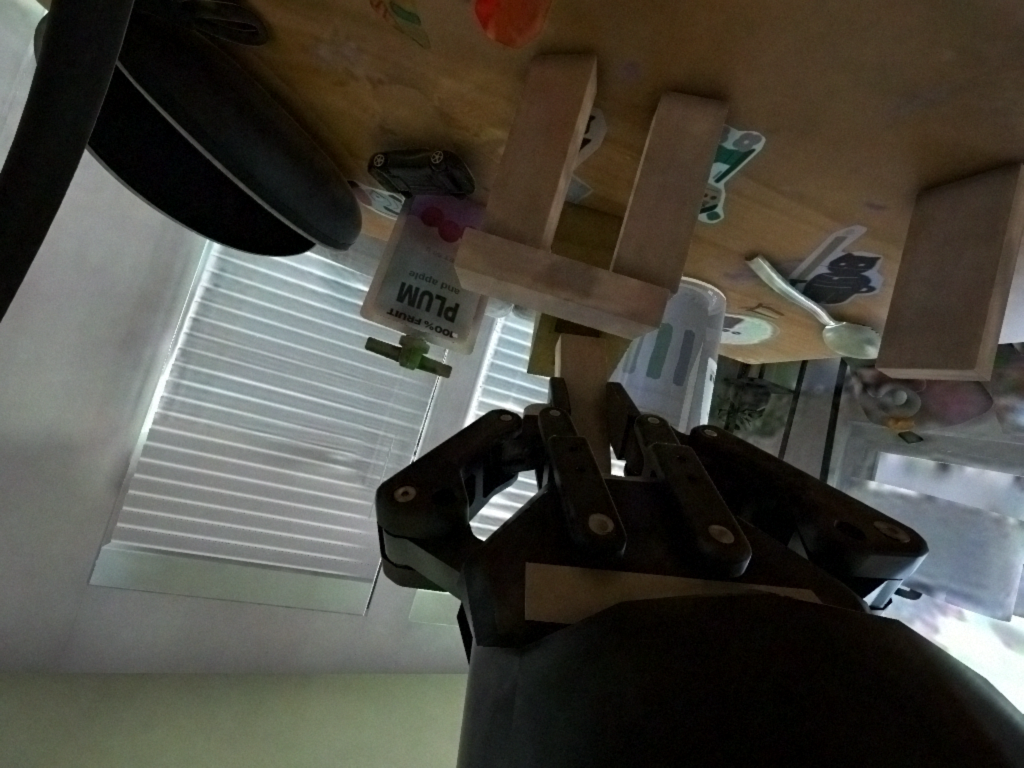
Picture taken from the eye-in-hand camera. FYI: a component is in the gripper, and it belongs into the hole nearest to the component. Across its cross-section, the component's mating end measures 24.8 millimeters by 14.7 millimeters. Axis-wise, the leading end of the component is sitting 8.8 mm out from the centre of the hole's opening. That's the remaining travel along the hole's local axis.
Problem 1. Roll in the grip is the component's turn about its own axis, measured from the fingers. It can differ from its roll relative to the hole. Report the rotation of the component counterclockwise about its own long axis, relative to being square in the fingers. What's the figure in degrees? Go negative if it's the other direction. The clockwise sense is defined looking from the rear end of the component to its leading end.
-5
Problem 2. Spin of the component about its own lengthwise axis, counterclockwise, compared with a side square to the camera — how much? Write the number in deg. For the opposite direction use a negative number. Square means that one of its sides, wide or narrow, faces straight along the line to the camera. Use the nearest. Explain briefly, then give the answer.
Across its leading end, its midline runs from (558, 339) to (601, 345)
Square to the camera, that would run from (557, 343) to (602, 341)
So it's rolled about 16° clockwise
=> -16
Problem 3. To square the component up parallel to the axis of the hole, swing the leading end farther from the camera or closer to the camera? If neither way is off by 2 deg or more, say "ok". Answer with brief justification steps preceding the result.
If it were straight, the component would be seen about 47° from end-on
It's seen about 57° from end-on
Its rear end leans 57 - 47 = 10° farther from the camera, so its leading end points closer to the camera
=> Farther
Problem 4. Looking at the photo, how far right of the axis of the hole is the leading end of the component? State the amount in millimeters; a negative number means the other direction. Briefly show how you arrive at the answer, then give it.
Leading end at (579, 342), hole at (580, 325)
Gap along the axis ≈ 8.8 mm
Pushed straight in, it lands at (580, 331)
Its miss has a component of 0.2 px right
Scale that way ≈ 1.79 px/mm
Offset = 0.2 / 1.79 = 0.1 mm
=> +0.1
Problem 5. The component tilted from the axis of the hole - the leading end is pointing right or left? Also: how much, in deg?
Left, 2 deg
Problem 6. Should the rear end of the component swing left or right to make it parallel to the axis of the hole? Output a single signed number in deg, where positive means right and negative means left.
-2
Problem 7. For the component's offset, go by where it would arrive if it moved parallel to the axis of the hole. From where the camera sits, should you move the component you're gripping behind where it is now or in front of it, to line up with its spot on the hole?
In front
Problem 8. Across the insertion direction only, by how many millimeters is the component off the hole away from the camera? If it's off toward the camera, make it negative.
+4.4 mm
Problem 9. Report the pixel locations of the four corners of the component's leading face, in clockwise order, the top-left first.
(561, 332), (606, 338), (597, 351), (555, 346)
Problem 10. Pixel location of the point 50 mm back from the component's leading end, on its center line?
(580, 428)
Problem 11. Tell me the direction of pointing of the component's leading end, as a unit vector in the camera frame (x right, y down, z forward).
[0.08, -0.90, 0.42]
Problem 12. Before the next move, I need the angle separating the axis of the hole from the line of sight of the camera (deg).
44 deg
